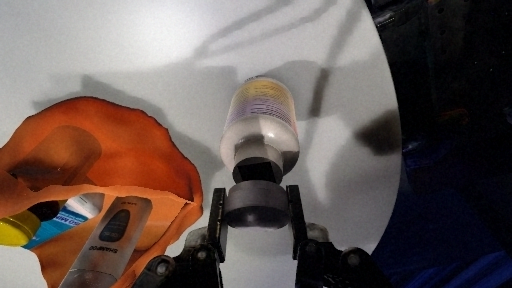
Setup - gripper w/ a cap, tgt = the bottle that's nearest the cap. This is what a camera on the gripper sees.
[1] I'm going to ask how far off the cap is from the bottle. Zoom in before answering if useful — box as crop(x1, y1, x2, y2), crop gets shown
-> crop(200, 150, 320, 270)
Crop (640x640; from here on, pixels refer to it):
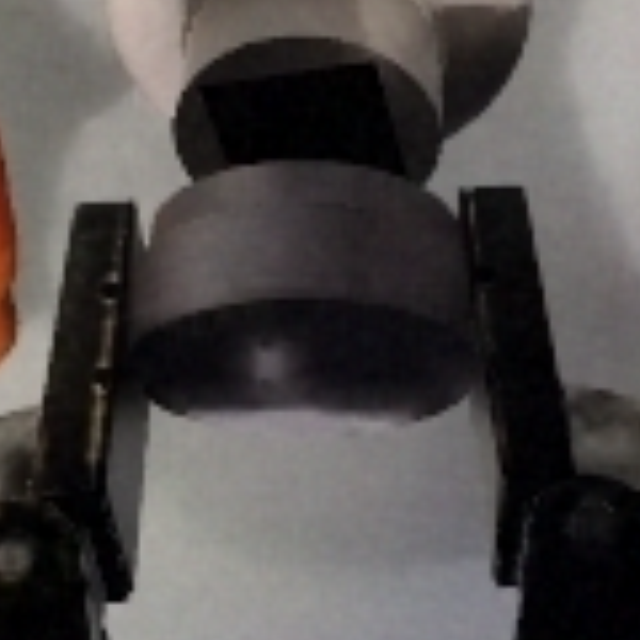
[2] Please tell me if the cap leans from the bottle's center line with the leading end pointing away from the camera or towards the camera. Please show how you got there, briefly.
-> If it were straight, the cap would be seen about 48° from end-on
It's seen about 63° from end-on
Its tail end leans 63 - 48 = 15° away from the camera, so its leading end points towards the camera
Answer: towards
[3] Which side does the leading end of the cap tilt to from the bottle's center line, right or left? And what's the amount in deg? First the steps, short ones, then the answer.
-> Leading end at (305, 239)
10 mm back along its center line: (304, 320)
If it were straight, that would be at (300, 308)
The difference has a component of 5.0 px right
At about 8.91 px/mm, that's 5.0 / 8.91 = 0.6 mm
Its tail end leans asin(0.6 / 10) = 3° that way, so its leading end points left
Answer: left, 3°
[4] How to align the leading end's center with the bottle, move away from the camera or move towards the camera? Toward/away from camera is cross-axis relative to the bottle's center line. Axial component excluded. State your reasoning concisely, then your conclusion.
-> Leading end at (305, 239), bottle at (306, 139)
Gap along the axis ≈ 7.9 mm
Pushed straight on, it lands at (308, 190)
Its miss has a component of 51.3 px away from the camera
Scale that way ≈ 5.91 px/mm
Offset = 51.3 / 5.91 = 8.7 mm
Answer: towards
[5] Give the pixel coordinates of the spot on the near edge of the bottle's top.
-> (313, 34)
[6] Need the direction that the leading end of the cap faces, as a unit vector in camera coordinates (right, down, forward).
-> [0.01, -0.78, 0.62]
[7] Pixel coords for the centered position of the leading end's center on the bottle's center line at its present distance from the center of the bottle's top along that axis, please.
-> (302, 187)
